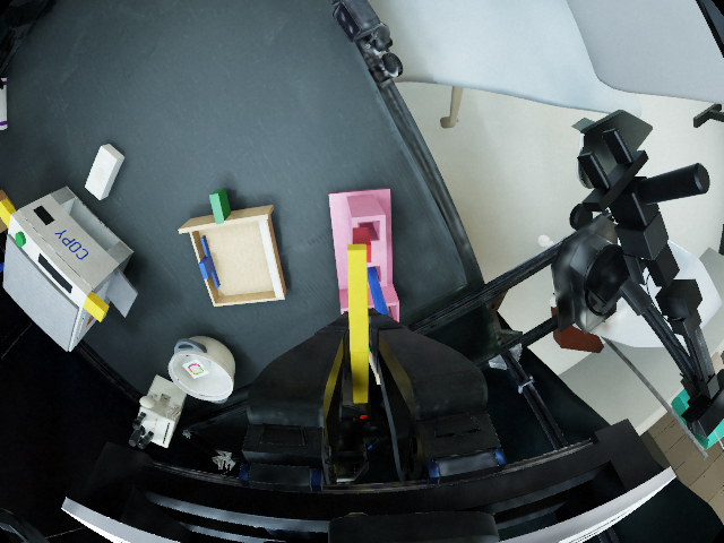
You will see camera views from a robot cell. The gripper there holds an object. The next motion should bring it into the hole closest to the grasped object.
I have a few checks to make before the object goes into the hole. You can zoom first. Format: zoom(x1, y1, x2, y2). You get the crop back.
zoom(300, 180, 420, 300)
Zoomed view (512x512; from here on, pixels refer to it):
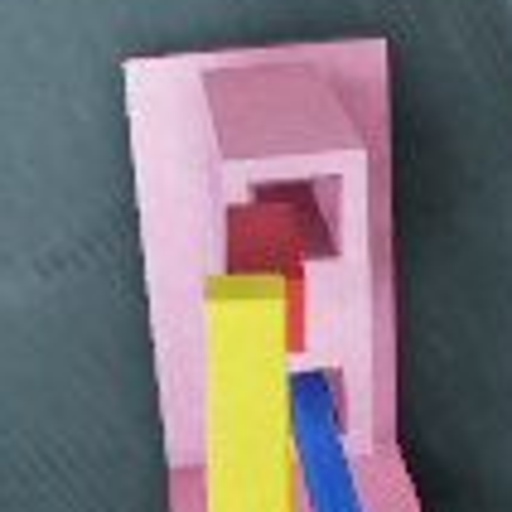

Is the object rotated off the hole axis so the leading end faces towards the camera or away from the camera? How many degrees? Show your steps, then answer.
Leading end at (258, 235)
50 mm back along its center line: (264, 301)
If it were straight, that would be at (284, 331)
The difference has a component of 33.2 px towards the camera
At about 4.67 px/mm, that's 33.2 / 4.67 = 7.1 mm
Its tail end leans asin(7.1 / 50) = 8° that way, so its leading end points away from the camera
Answer: away, 8 deg

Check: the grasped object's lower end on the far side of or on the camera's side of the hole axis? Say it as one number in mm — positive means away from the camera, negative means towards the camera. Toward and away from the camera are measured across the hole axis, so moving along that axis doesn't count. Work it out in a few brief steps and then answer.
Leading end at (258, 235), hole at (297, 222)
Gap along the axis ≈ 12.7 mm
Pushed straight in, it lands at (252, 215)
Its miss has a component of 20.1 px towards the camera
Scale that way ≈ 3.89 px/mm
Offset = 20.1 / 3.89 = 5.2 mm
Answer: -5.2

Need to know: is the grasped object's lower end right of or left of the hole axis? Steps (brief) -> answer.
Leading end at (258, 235), hole at (297, 222)
Gap along the axis ≈ 12.7 mm
Pushed straight in, it lands at (252, 215)
Its miss has a component of 40.9 px left
Scale that way ≈ 4.21 px/mm
Offset = 40.9 / 4.21 = 9.7 mm
Answer: left

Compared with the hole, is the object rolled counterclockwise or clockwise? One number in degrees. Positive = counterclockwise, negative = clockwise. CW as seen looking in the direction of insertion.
-3
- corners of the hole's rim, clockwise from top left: (248, 183), (341, 175), (344, 260), (255, 269)
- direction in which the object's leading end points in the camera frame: [-0.03, -0.37, 0.93]
